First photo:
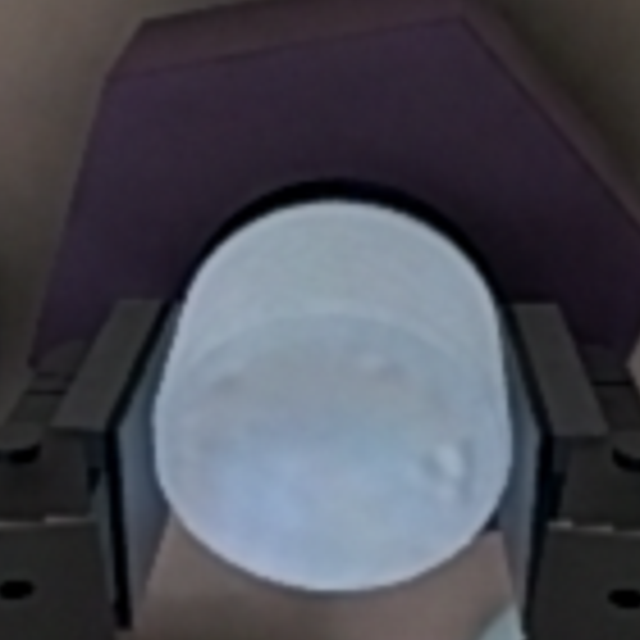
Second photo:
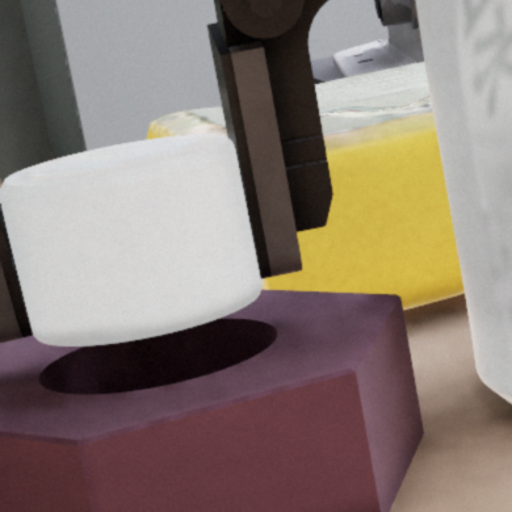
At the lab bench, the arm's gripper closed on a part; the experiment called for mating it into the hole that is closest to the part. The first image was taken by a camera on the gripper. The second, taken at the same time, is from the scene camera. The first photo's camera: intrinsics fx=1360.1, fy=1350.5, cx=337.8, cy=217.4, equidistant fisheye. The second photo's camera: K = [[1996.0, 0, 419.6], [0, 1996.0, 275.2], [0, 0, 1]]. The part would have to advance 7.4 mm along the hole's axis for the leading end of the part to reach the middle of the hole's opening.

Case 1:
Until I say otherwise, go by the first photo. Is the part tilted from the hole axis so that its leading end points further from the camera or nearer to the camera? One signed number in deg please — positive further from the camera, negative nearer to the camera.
-1

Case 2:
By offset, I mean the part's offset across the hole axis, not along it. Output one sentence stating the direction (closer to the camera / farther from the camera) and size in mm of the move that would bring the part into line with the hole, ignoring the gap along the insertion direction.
Move it 1.6 mm farther from the camera.

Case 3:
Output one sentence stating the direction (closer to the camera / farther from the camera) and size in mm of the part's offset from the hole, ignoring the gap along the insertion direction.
The part is 1.6 mm closer to the camera.

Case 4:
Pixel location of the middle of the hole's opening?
[341, 322]

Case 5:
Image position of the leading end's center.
[340, 340]

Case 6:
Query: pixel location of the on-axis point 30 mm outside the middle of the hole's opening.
[327, 459]

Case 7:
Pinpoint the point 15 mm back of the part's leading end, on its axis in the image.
[334, 410]

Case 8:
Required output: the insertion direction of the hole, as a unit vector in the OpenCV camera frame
[0.05, -0.41, 0.91]

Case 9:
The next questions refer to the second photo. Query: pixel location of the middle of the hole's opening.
[158, 354]

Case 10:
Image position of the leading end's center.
[148, 312]

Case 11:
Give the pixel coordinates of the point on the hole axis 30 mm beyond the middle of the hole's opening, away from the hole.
[121, 172]

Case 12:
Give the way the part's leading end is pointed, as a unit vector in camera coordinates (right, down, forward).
[0.17, 0.96, 0.21]

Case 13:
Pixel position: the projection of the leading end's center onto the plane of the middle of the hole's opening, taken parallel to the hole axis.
[157, 357]

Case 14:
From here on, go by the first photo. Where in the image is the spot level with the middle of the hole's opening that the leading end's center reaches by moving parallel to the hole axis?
[343, 310]
